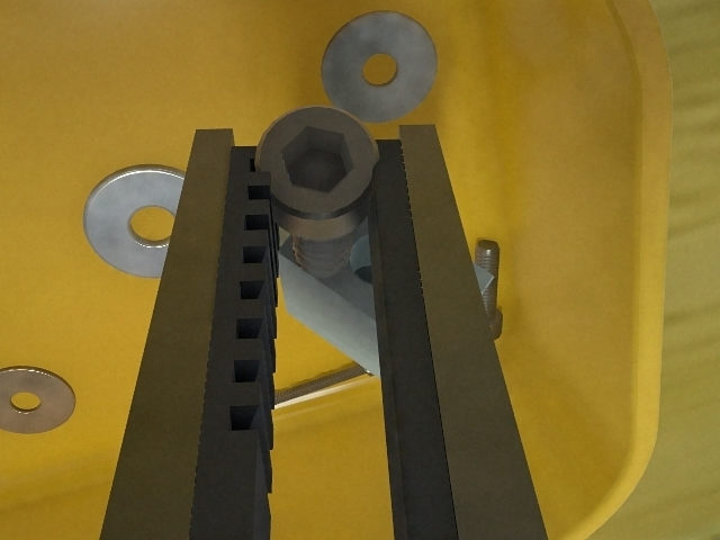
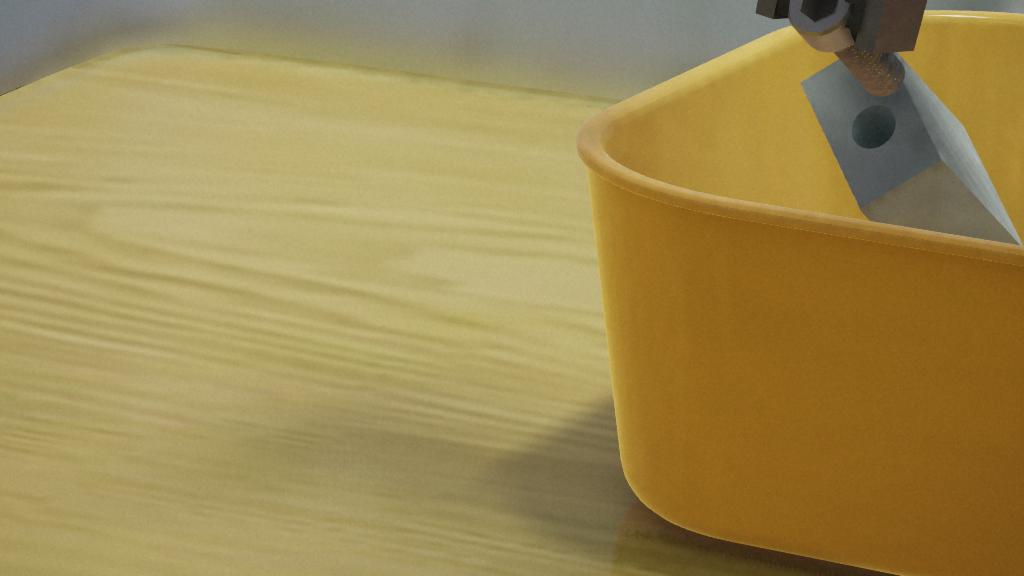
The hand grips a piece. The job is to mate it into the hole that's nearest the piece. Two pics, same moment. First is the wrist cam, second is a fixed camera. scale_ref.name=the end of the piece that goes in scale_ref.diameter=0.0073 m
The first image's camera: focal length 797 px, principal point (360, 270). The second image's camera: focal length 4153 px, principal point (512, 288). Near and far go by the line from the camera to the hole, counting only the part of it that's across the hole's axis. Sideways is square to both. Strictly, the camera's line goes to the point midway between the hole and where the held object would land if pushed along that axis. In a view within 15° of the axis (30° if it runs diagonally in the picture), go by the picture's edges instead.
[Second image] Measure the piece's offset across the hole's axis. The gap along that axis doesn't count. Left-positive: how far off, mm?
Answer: -7.0 mm

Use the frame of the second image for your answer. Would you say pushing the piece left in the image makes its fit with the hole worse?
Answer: No

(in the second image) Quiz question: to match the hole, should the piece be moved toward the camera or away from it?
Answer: Away from it
